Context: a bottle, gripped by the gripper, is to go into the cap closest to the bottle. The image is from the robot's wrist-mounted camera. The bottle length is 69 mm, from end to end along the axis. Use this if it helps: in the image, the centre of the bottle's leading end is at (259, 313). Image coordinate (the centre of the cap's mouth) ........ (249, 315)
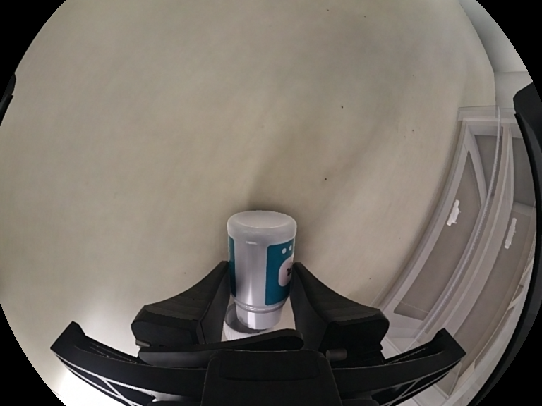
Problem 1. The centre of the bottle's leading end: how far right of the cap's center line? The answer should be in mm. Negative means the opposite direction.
7.1

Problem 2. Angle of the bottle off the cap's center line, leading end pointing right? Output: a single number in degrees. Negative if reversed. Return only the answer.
0.6

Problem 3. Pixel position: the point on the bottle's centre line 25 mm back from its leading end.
(260, 284)

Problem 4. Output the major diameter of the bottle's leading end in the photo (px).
45

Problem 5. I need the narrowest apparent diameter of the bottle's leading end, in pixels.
30

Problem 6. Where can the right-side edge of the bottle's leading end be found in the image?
(282, 312)

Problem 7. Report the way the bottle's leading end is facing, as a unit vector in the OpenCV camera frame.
[-0.04, 0.98, 0.21]

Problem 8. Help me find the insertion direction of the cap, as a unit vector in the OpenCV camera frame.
[-0.05, 0.98, 0.21]

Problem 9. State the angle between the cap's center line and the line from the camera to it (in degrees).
45.5

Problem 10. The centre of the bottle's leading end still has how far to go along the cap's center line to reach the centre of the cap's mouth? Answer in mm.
2.4 mm

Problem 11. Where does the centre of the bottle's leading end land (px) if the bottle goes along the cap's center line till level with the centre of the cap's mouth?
(259, 315)
